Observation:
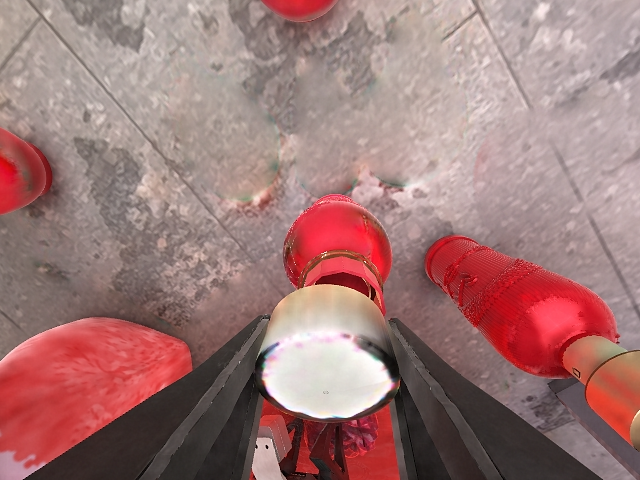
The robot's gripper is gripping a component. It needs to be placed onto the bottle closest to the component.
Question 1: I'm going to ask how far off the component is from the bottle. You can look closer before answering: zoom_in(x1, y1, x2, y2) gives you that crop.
zoom_in(230, 210, 430, 410)
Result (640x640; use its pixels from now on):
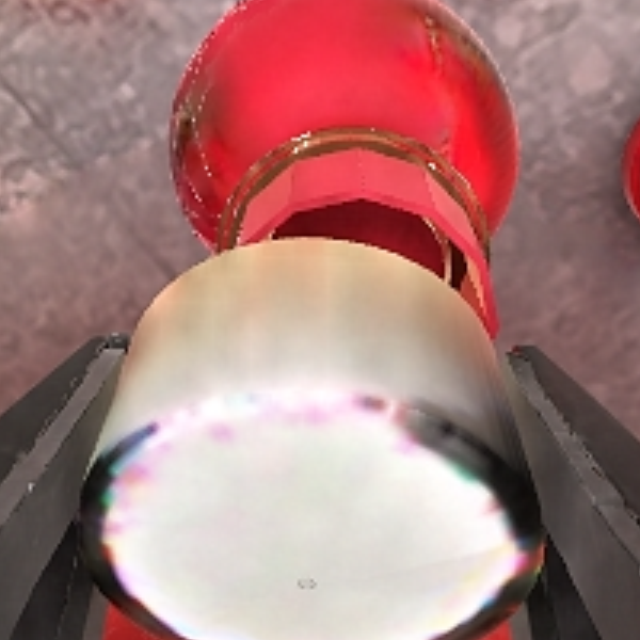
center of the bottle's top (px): (357, 321)
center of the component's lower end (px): (311, 381)
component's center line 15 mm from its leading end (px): (307, 491)
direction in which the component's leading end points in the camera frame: [0.05, -0.46, 0.89]
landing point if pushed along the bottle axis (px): (313, 318)
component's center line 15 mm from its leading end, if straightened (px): (308, 466)
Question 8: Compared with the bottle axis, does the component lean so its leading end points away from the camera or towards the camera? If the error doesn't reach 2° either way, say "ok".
towards
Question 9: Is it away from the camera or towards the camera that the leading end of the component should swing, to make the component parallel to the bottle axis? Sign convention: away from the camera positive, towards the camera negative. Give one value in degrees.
13
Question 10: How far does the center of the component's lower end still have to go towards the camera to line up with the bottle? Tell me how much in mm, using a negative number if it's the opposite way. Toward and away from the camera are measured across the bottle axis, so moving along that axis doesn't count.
-0.5
